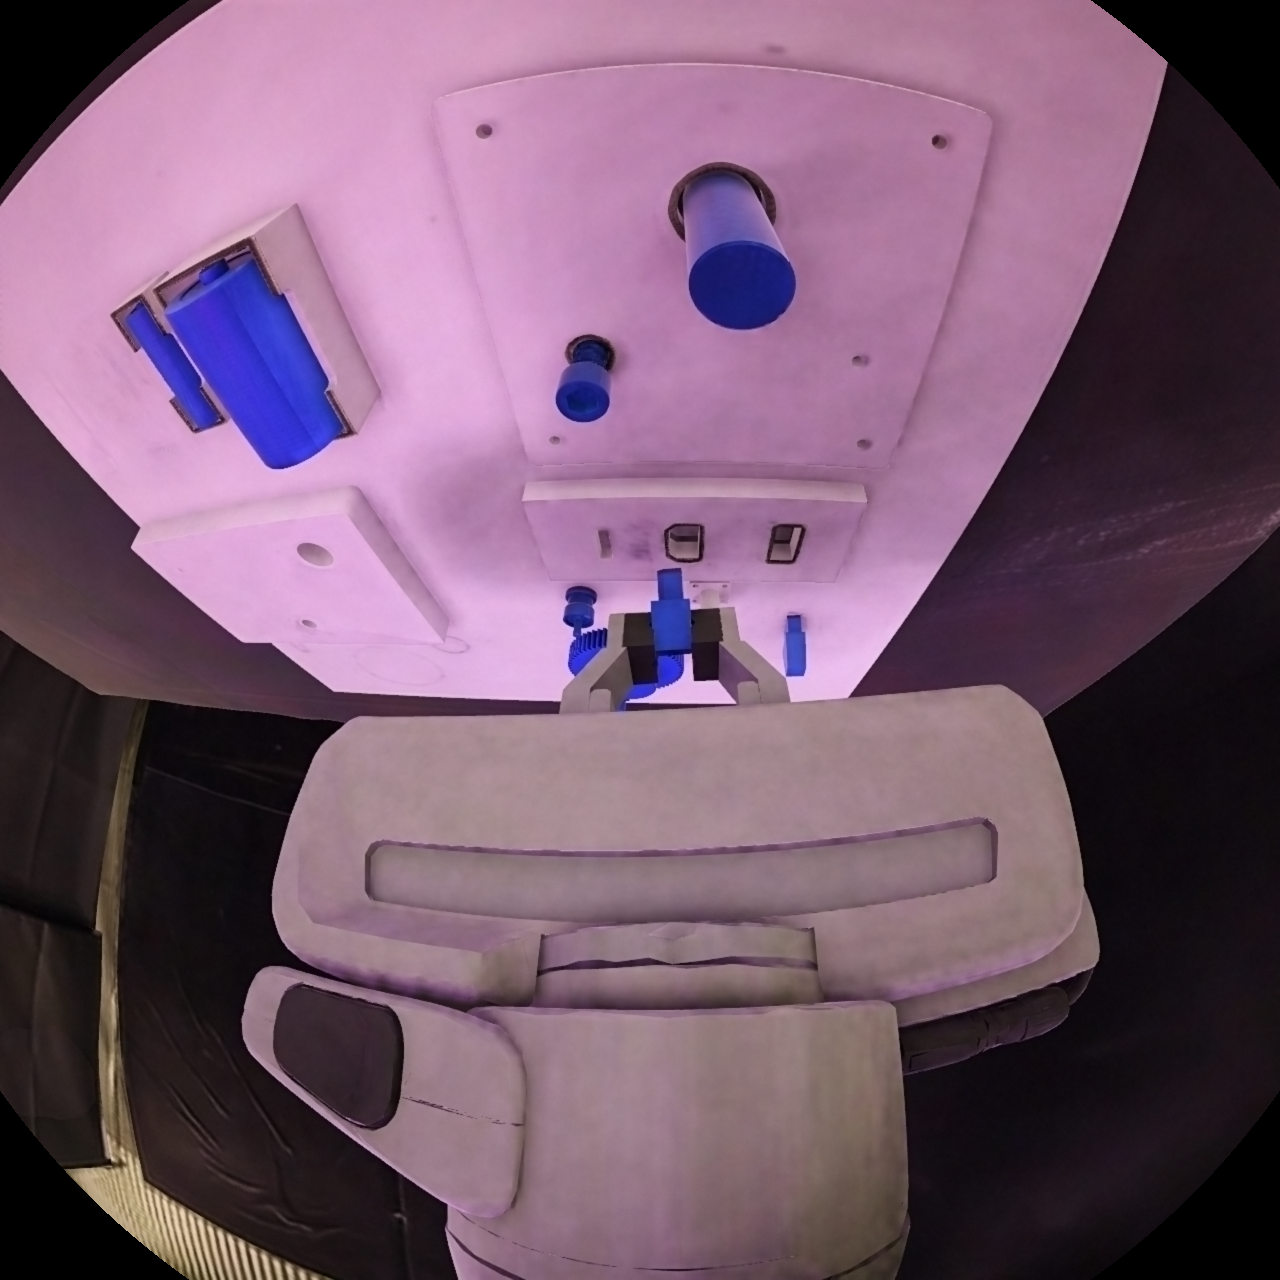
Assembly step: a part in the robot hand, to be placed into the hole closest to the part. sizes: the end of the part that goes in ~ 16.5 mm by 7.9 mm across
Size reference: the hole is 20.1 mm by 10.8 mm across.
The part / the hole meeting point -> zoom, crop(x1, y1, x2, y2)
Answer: crop(600, 460, 810, 670)
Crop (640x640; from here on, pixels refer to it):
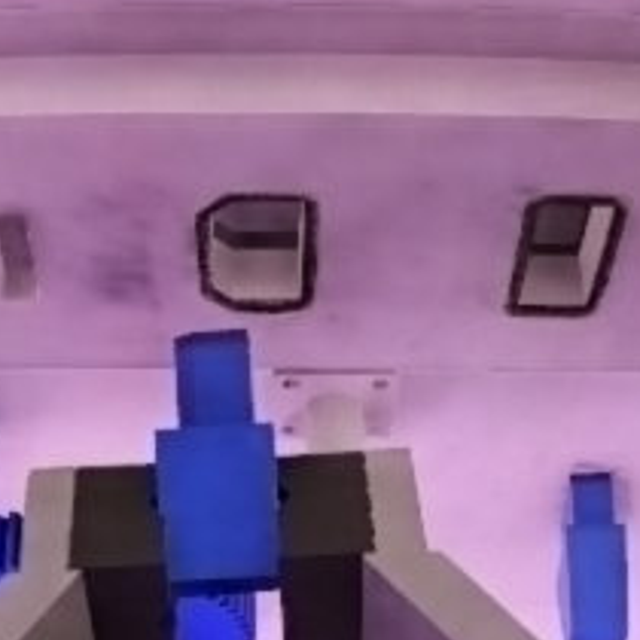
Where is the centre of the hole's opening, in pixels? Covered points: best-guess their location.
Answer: (257,255)
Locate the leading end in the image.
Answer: (215,348)
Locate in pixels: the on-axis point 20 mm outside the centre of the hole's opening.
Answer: (257,398)
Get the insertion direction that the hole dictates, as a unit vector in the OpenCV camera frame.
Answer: [0.04, -0.89, 0.46]
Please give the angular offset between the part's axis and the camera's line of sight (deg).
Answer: 76°
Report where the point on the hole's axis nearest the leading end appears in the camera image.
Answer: (257,383)
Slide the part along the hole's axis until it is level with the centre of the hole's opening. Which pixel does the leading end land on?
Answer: (216,218)
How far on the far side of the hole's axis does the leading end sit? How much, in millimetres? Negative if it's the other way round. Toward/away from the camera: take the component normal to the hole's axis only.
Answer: -7
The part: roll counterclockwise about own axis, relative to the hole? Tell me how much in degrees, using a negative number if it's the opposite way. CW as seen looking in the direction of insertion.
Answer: 4
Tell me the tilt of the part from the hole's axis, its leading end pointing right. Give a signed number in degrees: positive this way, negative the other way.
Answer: -4
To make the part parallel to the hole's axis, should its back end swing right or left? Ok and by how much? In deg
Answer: left, 4°
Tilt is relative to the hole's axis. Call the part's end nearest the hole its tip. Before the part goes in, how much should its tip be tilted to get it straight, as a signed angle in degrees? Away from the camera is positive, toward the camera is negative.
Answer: +20°
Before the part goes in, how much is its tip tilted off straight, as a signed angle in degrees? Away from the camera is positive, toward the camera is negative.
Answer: -20°
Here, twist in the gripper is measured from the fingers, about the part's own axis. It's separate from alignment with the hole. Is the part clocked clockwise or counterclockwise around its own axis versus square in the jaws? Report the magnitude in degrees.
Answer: counterclockwise, 2°
